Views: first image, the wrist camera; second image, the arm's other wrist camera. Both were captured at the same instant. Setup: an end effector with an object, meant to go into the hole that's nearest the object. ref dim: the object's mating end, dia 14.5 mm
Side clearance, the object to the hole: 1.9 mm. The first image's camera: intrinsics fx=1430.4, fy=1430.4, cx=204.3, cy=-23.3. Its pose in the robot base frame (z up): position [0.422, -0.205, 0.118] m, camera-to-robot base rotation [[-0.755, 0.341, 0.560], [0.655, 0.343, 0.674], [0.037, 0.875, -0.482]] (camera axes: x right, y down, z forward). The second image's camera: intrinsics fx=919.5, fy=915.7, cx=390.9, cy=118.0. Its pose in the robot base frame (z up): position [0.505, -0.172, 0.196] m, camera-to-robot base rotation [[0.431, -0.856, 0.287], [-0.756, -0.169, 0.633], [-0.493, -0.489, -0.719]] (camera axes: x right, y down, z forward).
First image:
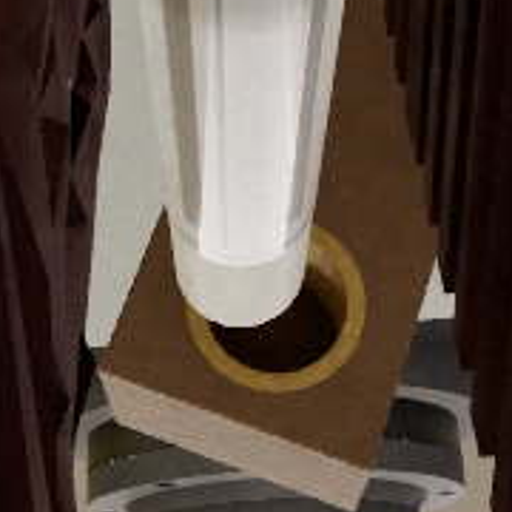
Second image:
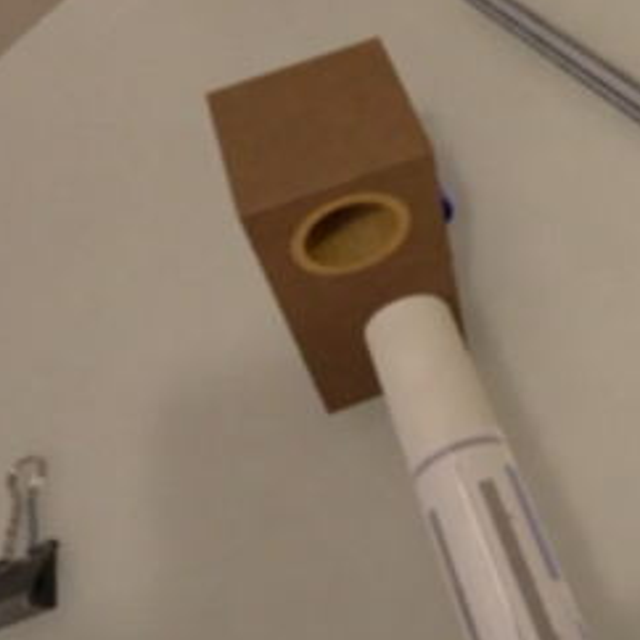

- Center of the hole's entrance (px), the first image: [275, 300]
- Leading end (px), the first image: [240, 264]
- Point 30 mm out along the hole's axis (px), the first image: [281, 223]
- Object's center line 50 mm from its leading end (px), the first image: [240, 84]
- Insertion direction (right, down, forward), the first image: [0.02, 0.48, 0.88]
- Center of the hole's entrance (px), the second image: [351, 235]
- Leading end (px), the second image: [405, 320]
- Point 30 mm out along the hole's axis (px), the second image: [402, 374]
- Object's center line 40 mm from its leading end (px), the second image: [496, 559]
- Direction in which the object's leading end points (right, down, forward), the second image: [-0.30, -0.67, 0.68]
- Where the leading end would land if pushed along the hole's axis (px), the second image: [365, 217]
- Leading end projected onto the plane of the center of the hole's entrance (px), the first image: [240, 319]
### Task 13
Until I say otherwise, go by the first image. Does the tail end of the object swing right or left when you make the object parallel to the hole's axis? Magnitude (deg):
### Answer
0°
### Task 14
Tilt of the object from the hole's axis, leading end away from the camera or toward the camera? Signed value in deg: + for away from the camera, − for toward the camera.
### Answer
1
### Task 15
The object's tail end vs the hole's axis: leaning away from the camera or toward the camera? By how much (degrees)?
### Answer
Toward, 1°
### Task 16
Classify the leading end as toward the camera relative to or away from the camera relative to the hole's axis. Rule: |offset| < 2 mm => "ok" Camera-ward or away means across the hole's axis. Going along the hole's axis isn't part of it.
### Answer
Toward
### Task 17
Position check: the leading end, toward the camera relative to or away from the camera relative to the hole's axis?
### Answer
Toward
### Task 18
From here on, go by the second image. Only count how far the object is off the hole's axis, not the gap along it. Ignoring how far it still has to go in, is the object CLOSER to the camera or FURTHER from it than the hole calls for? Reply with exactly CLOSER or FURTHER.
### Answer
CLOSER
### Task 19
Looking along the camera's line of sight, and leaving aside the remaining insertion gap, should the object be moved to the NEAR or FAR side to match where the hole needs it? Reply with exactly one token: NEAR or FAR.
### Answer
FAR
